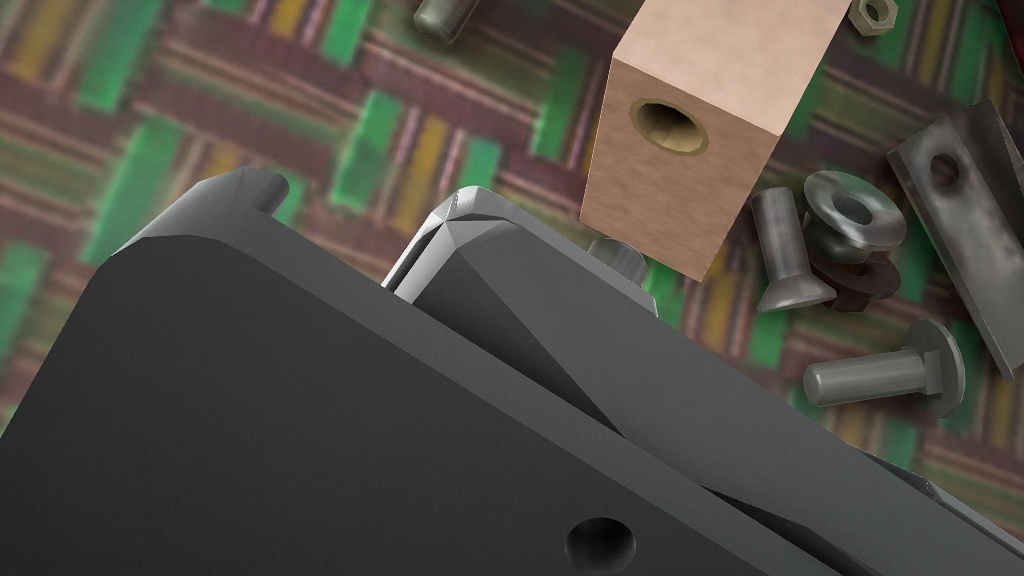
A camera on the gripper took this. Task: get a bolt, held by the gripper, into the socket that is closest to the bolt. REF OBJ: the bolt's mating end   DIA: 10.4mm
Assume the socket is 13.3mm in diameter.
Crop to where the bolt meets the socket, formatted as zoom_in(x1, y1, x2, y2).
zoom_in(570, 10, 870, 310)
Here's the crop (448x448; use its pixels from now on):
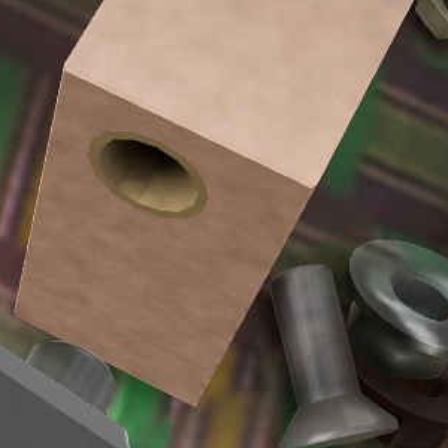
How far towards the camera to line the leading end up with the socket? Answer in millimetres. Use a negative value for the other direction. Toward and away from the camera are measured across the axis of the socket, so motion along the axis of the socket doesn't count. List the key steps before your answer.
Leading end at [79, 362], socket at [147, 176]
Gap along the axis ≈ 29.1 mm
Pushed straight in, it lands at [191, 162]
Its miss has a component of 33.6 px closer to the camera
Scale that way ≈ 4.55 px/mm
Offset = 33.6 / 4.55 = 7.4 mm
Final answer: -7.4
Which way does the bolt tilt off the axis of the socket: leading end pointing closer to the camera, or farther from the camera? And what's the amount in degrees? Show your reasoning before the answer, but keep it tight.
If it were straight, the bolt would be seen about 66° from end-on
It's seen about 67° from end-on
Its rear end leans 67 - 66 = 1° farther from the camera, so its leading end points closer to the camera
Final answer: Closer, 1°
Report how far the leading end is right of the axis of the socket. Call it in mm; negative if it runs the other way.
+3.8
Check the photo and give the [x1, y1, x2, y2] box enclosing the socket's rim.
[98, 139, 197, 211]
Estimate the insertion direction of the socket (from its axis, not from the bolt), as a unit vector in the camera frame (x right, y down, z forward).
[0.49, -0.81, 0.32]
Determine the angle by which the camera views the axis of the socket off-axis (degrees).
59°
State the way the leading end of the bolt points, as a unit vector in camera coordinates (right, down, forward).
[0.49, -0.81, 0.32]
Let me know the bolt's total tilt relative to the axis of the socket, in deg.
1°
